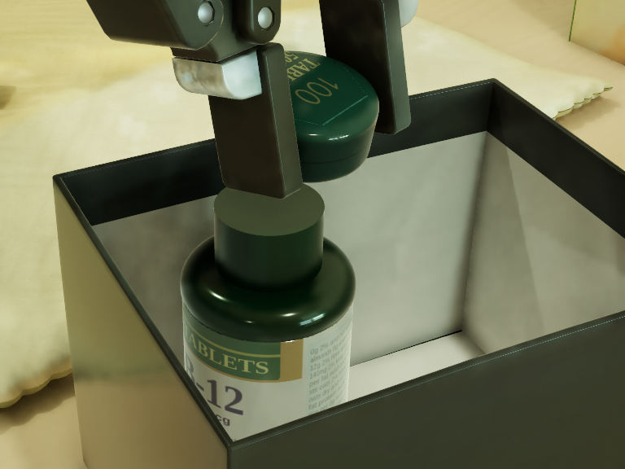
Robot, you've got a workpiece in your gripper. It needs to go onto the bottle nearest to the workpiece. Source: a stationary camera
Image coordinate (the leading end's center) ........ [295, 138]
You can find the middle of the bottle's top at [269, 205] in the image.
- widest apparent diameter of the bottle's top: 110 px
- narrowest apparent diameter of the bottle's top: 59 px
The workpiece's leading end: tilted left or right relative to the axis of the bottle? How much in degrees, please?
left, 7 degrees
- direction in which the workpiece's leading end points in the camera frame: [-0.15, 0.75, 0.64]
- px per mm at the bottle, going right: 3.6
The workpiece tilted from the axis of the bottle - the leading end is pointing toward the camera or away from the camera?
away
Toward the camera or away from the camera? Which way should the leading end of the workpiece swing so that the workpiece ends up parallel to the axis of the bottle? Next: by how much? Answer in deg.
toward, 7 degrees
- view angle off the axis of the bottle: 58 degrees
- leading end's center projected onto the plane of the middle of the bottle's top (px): [294, 212]
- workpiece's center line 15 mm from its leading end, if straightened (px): [297, 86]
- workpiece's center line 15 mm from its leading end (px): [304, 90]
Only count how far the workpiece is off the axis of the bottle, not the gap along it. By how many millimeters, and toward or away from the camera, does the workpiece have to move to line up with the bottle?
4 mm away from the camera.
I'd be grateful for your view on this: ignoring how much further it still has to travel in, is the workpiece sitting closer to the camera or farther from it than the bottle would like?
closer
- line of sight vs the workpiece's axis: 54 degrees
